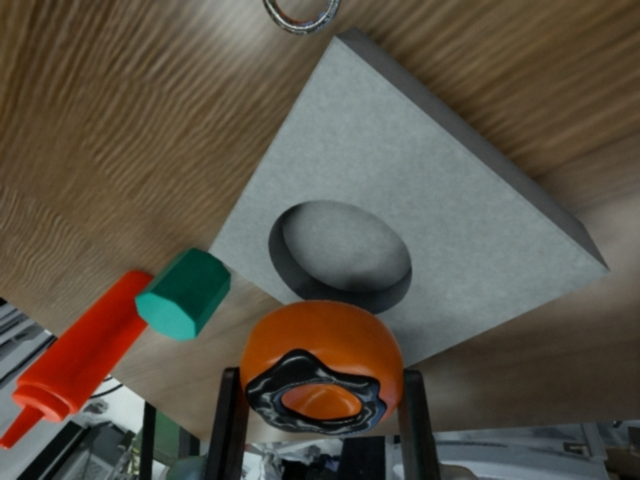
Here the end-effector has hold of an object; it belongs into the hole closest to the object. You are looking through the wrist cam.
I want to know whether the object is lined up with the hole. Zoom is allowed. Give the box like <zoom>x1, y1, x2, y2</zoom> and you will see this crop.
<zoom>140, 140, 470, 470</zoom>
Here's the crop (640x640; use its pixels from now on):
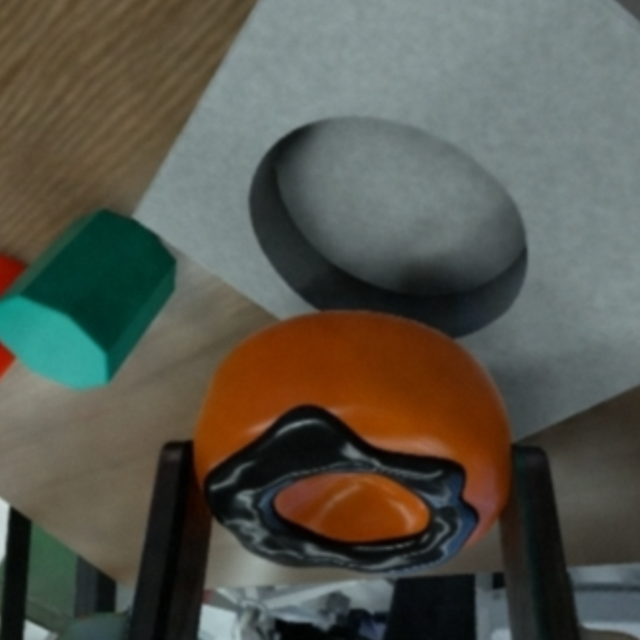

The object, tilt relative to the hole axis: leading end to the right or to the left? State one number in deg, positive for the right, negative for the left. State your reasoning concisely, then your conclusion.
Leading end at (355, 393)
20 mm back along its center line: (353, 486)
If it were straight, that would be at (325, 481)
The difference has a component of 27.9 px to the right
At about 5.45 px/mm, that's 27.9 / 5.45 = 5.1 mm
Its tail end leans asin(5.1 / 20) = 15° that way, so its leading end points to the left
Answer: -15

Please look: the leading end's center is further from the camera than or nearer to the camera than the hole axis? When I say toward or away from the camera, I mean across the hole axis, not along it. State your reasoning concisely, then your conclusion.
Leading end at (355, 393), hole at (381, 242)
Gap along the axis ≈ 23.7 mm
Pushed straight in, it lands at (383, 312)
Its miss has a component of 64.1 px further from the camera
Scale that way ≈ 3.06 px/mm
Offset = 64.1 / 3.06 = 20.9 mm
Answer: further
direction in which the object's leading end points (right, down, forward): [0.03, -0.61, 0.79]
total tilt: 15°
